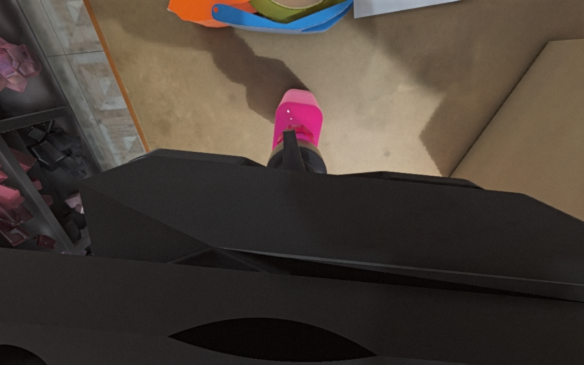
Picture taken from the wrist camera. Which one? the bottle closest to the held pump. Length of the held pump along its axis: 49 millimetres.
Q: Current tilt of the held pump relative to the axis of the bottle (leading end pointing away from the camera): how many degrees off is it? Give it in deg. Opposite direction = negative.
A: 6
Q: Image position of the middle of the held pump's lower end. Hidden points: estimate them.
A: [295, 165]
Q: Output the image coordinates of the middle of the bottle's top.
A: [296, 149]
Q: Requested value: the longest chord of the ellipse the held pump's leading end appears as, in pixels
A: 55
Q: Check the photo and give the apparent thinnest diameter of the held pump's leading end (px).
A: 52
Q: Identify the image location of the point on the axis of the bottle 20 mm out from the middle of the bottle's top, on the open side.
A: [295, 160]
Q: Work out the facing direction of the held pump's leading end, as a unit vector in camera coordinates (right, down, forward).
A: [0.00, -0.38, 0.93]
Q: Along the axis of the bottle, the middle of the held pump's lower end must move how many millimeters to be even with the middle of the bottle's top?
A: 29 mm
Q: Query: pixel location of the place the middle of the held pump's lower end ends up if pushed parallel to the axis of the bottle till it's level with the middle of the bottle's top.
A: [296, 149]
